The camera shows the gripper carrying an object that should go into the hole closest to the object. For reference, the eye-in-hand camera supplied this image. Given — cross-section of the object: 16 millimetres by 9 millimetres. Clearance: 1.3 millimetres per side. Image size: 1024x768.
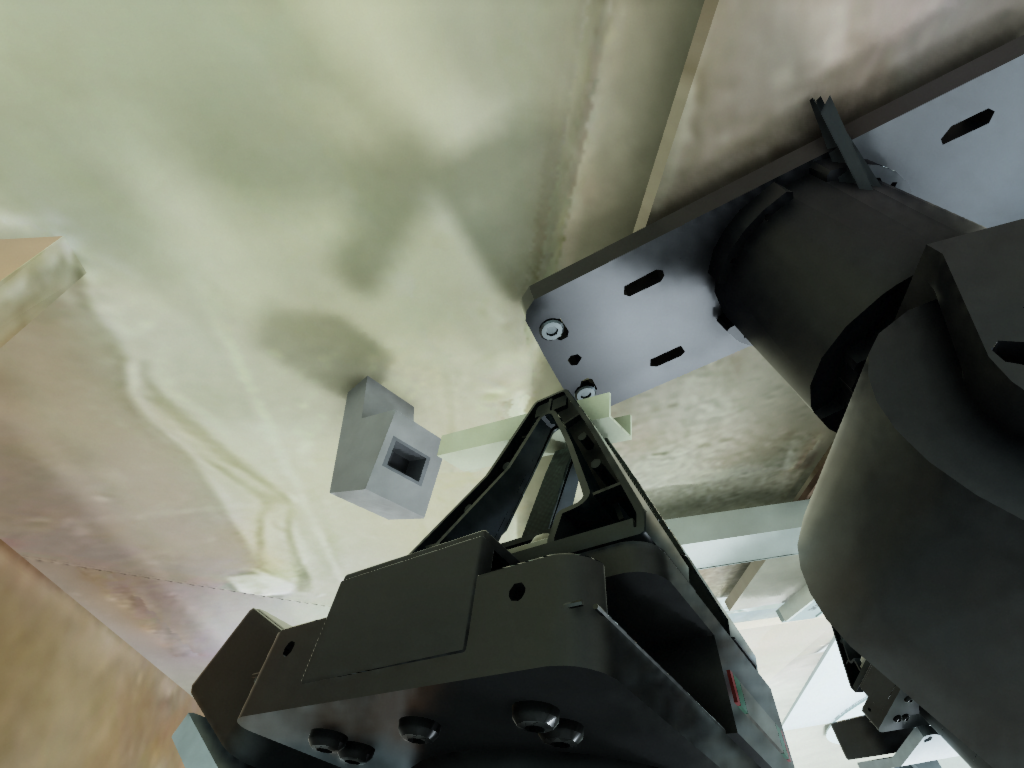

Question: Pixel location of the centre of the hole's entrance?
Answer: [407, 461]
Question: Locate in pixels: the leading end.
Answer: [452, 453]
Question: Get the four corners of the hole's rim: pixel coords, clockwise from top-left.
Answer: [396, 440], [426, 458], [418, 481], [387, 464]
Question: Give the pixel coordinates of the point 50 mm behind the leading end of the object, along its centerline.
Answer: [555, 430]
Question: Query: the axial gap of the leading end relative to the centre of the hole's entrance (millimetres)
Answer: 29.5 mm
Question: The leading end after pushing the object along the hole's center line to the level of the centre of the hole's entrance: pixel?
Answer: [408, 460]
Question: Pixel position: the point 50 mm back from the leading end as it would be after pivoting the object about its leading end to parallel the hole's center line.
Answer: [552, 438]
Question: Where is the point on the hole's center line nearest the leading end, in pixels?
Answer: [452, 454]
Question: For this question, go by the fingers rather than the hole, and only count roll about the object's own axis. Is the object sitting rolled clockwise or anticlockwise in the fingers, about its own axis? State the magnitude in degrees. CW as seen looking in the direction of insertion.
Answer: Anticlockwise, 13 degrees
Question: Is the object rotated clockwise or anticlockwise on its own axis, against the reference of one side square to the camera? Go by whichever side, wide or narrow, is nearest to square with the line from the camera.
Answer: Clockwise
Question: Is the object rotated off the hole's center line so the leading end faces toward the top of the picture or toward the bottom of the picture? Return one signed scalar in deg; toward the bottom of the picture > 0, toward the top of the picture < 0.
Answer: 3
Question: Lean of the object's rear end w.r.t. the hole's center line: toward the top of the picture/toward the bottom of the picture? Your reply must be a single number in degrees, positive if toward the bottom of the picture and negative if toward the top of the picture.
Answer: -3
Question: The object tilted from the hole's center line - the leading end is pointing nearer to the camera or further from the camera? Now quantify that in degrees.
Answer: Nearer, 3 degrees
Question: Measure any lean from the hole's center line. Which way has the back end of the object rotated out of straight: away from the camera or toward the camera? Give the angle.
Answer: Away from the camera, 3°
